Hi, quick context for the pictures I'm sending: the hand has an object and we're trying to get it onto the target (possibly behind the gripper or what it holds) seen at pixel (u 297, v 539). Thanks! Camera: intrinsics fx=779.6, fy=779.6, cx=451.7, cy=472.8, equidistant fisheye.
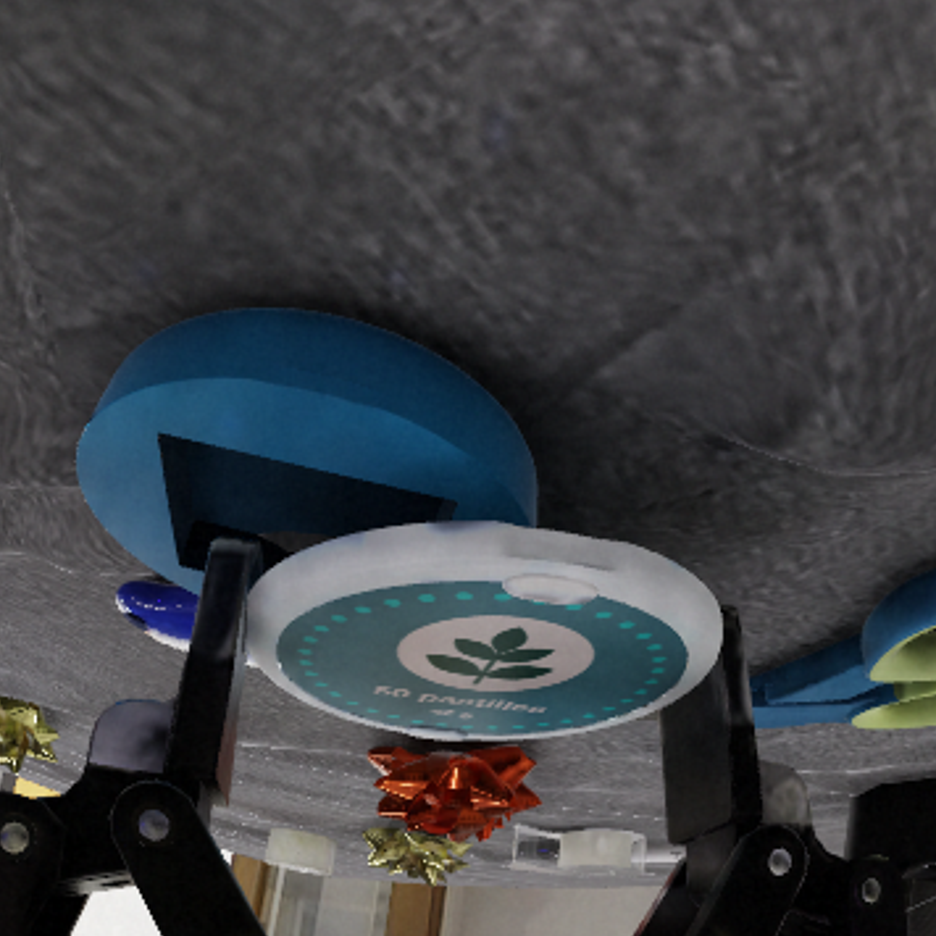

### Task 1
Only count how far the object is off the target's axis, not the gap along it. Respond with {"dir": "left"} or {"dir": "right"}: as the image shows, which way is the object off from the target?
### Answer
{"dir": "right"}
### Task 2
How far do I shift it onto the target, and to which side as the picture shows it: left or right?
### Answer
33 mm to the left
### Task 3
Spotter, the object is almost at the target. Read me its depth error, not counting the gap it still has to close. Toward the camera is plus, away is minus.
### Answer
-5 mm
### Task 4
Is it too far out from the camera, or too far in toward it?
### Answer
Too far out from the camera, 5 mm.
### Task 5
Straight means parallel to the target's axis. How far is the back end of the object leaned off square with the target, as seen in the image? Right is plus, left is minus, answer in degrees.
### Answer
4°
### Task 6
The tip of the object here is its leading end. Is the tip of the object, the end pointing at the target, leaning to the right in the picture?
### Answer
No
